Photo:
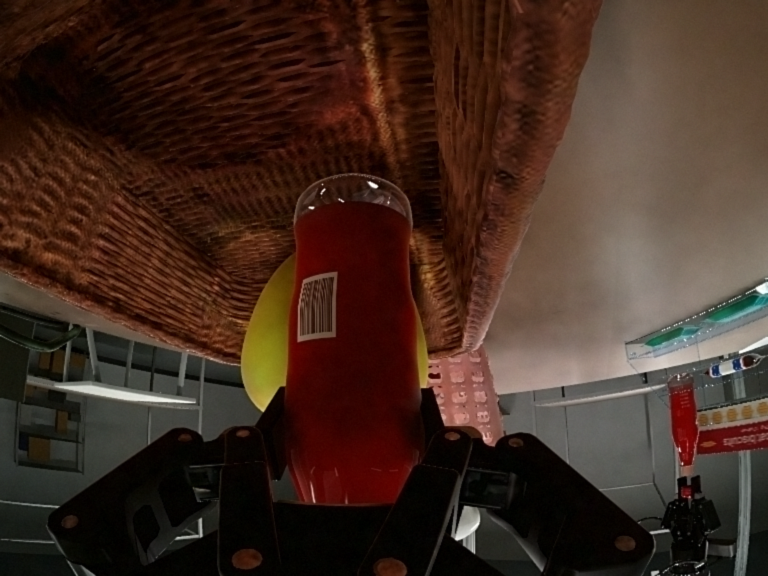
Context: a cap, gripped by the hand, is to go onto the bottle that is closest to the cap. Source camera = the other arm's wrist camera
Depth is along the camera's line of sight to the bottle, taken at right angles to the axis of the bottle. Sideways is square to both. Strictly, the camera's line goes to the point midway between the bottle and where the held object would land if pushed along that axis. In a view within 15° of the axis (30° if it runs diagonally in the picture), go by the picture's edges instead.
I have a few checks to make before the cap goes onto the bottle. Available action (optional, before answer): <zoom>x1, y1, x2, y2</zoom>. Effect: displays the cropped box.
<zoom>650, 420, 750, 520</zoom>
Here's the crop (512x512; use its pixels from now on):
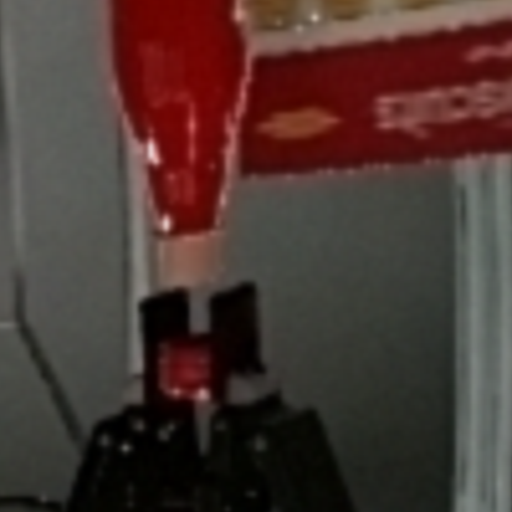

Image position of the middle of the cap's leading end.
(199, 339)

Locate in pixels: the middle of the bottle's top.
(190, 280)

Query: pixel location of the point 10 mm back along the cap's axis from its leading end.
(199, 366)

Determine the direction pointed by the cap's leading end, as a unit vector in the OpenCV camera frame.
[0.02, -0.92, 0.38]

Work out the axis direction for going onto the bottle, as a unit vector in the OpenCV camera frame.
[-0.02, -0.94, 0.35]

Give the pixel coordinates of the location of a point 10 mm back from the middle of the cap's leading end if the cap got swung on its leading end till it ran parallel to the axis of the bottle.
(199, 366)

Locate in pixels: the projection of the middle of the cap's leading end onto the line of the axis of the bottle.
(191, 342)

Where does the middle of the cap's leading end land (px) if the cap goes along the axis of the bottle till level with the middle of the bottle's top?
(197, 277)
